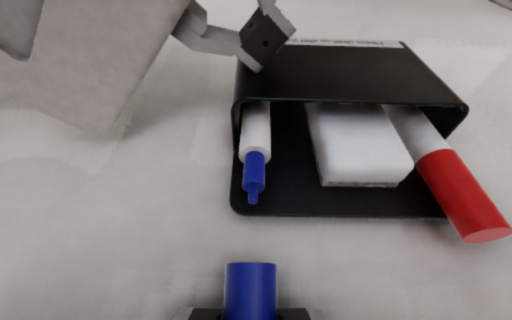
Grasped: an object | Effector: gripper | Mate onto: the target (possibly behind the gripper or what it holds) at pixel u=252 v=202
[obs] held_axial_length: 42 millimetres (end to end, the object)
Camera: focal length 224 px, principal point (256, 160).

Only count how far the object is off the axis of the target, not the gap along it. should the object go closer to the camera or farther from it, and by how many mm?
farther from the camera, 2.0 mm
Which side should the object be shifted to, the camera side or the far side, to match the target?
The far side, 2.0 mm.
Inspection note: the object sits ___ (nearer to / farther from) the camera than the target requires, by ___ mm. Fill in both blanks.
Nearer to, 2.0 mm
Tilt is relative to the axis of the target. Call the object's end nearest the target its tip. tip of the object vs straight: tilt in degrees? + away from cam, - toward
-10°
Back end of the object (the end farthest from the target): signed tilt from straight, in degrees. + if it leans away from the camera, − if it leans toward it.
10°
